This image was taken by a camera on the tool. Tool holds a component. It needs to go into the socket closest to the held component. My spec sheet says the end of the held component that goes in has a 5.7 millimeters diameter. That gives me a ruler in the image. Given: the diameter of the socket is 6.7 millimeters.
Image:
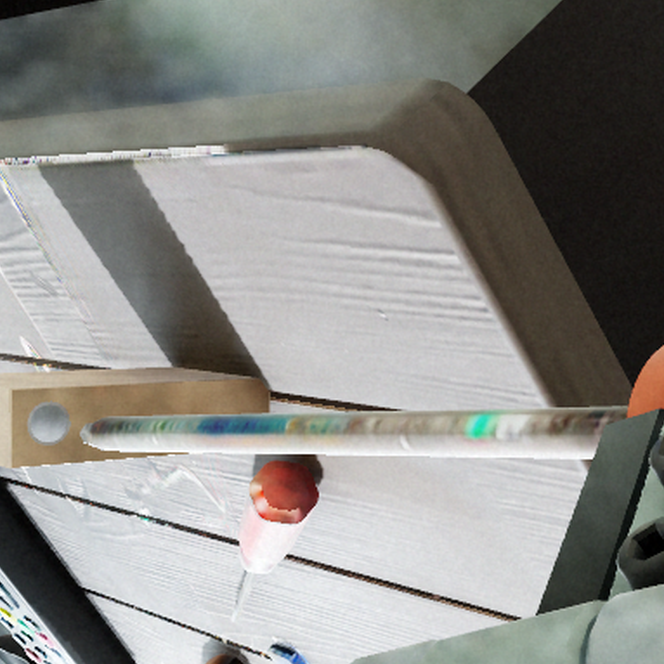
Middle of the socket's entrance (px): [49, 423]
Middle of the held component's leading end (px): [82, 433]
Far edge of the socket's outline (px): [66, 427]
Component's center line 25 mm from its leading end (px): [150, 433]
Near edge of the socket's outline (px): [30, 419]
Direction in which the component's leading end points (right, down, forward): [-0.69, 0.02, 0.73]
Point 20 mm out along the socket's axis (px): [102, 434]
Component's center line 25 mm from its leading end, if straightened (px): [154, 449]
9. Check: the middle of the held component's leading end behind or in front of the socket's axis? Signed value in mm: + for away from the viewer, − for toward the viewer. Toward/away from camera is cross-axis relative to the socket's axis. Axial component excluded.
1.5
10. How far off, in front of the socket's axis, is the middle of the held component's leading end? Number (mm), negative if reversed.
-1.5
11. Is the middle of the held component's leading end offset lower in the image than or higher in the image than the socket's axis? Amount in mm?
0.5 mm lower
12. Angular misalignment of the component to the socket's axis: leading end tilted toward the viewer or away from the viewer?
Away
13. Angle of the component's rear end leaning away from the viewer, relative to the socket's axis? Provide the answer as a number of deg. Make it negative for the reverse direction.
-3
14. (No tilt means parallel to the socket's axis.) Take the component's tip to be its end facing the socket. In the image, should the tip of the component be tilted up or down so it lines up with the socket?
up
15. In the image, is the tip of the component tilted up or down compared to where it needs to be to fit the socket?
down
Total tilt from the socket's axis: 6°
